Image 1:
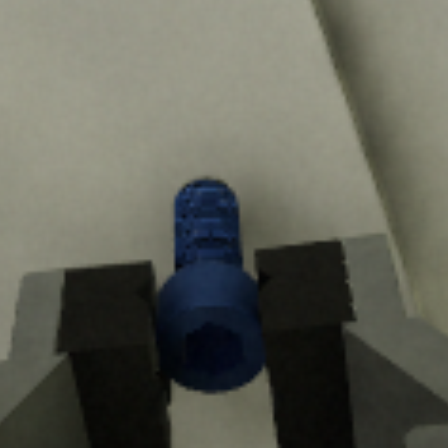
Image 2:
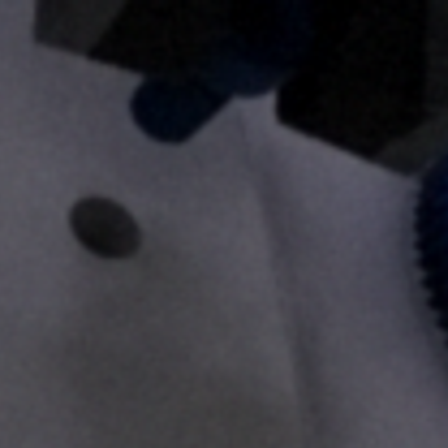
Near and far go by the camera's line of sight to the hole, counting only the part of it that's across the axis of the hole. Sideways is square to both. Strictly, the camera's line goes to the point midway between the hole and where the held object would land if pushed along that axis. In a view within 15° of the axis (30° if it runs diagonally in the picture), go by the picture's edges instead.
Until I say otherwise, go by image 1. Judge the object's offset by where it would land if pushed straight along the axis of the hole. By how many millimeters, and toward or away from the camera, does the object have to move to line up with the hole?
7.0 mm away from the camera.
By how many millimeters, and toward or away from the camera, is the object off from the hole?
7.0 mm toward the camera.
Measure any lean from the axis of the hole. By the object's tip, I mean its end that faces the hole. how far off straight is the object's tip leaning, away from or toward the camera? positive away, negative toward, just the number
-14°
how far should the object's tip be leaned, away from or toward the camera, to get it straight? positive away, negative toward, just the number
+14°
